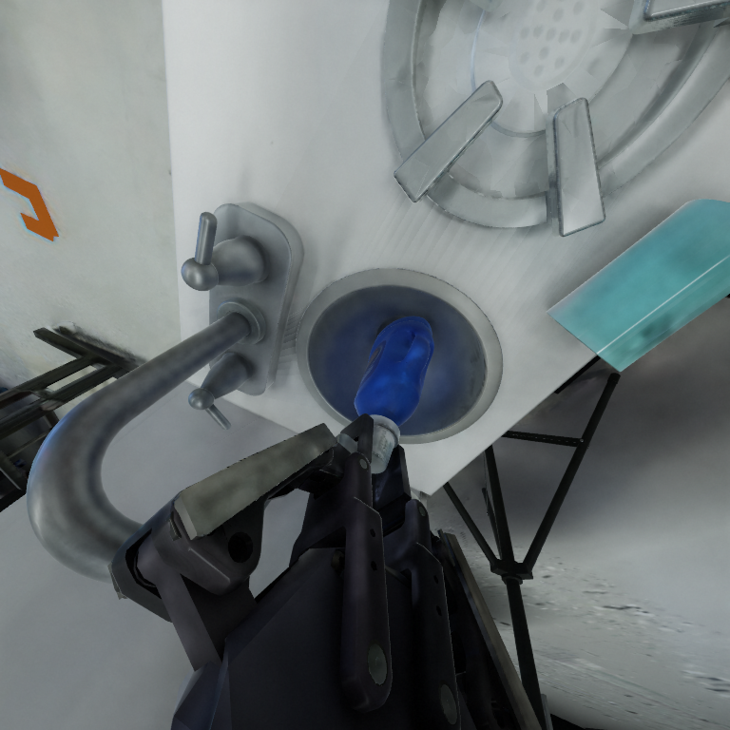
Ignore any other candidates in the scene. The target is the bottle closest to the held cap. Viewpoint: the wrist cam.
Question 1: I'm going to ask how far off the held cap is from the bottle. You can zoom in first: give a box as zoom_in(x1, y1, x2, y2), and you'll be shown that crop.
zoom_in(320, 380, 420, 480)
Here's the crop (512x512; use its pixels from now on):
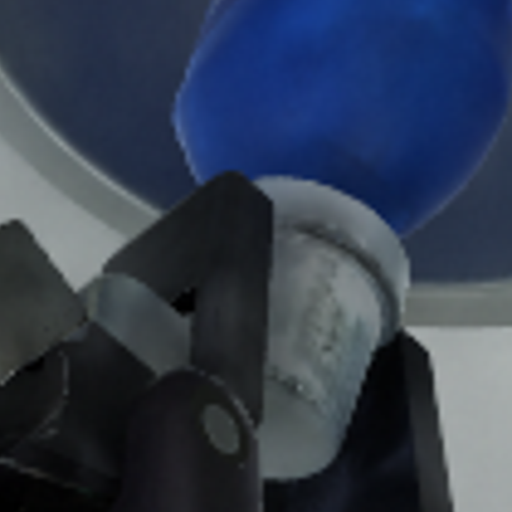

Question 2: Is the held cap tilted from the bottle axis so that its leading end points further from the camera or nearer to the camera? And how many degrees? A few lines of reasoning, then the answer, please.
Leading end at (304, 253)
10 mm back along its center line: (283, 319)
If it were straight, that would be at (287, 318)
The difference has a component of 2.0 px further from the camera
At about 5.81 px/mm, that's 2.0 / 5.81 = 0.3 mm
Its back end leans asin(0.3 / 10) = 2° that way, so its leading end points nearer to the camera
So: nearer, 2°

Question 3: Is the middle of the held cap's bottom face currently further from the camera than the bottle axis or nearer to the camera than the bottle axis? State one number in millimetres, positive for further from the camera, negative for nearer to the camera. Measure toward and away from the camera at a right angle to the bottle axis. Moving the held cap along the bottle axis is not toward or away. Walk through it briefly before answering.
Leading end at (304, 253), bottle at (323, 198)
Gap along the axis ≈ 12.4 mm
Pushed straight on, it lands at (322, 181)
Its miss has a component of 16.1 px nearer to the camera
Scale that way ≈ 5.62 px/mm
Offset = 16.1 / 5.62 = 2.9 mm
So: -2.9
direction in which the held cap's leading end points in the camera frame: [0.28, -0.55, 0.79]
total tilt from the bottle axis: 3°
